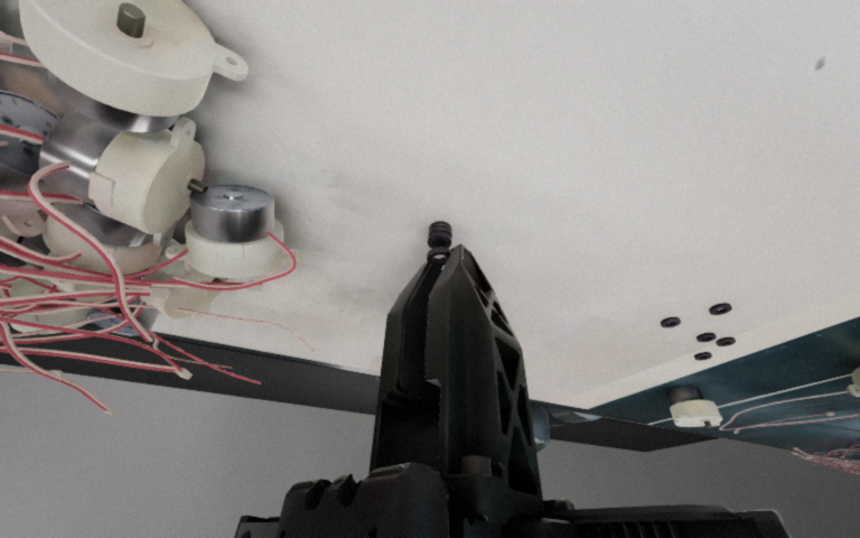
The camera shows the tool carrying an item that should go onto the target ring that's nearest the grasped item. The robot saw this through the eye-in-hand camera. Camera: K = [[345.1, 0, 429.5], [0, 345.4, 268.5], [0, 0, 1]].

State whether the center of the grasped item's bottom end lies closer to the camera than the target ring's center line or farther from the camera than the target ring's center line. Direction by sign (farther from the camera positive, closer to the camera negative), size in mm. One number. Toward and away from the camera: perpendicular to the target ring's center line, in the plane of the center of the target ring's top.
-4.5
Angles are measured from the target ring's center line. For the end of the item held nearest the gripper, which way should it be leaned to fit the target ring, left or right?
left
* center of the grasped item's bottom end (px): (439, 254)
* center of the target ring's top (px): (439, 243)
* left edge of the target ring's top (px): (427, 243)
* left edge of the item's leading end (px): (426, 255)
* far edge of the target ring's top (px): (439, 251)
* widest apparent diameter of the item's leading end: 26 px
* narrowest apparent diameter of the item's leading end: 15 px
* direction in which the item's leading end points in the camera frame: [-0.08, -0.83, 0.55]
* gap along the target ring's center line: 9.5 mm
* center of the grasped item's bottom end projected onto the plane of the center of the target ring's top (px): (439, 235)
